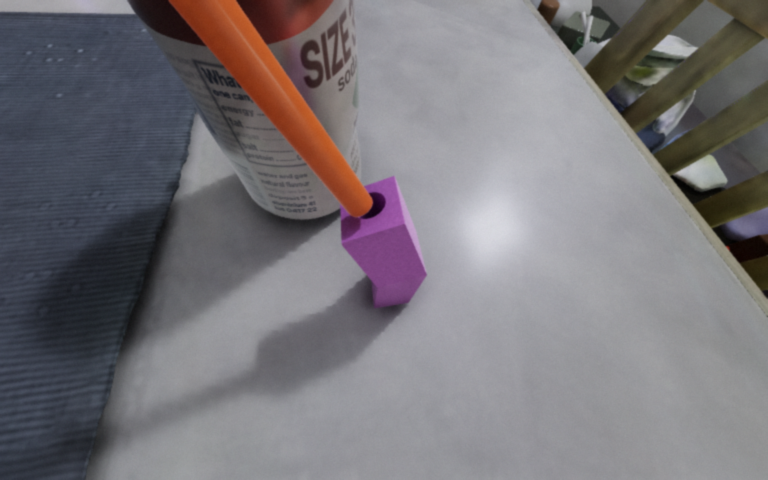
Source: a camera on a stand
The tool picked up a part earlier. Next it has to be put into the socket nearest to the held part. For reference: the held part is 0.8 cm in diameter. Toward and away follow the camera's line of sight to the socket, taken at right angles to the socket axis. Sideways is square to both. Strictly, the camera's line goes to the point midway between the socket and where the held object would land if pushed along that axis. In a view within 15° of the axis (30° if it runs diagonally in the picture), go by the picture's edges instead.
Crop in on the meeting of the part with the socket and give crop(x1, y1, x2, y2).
crop(270, 130, 420, 280)
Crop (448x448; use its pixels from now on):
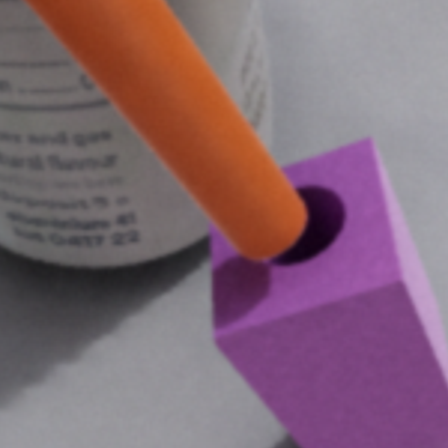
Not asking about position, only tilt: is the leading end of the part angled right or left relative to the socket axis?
right
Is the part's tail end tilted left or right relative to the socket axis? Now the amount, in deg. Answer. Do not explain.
5 deg left
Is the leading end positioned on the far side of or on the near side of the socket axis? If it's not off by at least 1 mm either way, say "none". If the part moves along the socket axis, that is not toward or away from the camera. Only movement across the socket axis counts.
near side
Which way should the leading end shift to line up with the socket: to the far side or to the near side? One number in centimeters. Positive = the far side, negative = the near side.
0.29
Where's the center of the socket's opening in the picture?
[296, 224]
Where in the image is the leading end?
[271, 228]
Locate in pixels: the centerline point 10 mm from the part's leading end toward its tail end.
[216, 157]
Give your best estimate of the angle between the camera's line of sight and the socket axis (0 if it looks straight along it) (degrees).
47
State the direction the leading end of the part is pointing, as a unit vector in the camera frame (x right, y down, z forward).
[0.41, 0.53, 0.75]
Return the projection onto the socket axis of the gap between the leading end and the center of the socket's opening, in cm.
0.40
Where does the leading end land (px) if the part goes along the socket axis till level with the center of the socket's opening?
[286, 253]
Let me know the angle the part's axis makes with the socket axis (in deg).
6
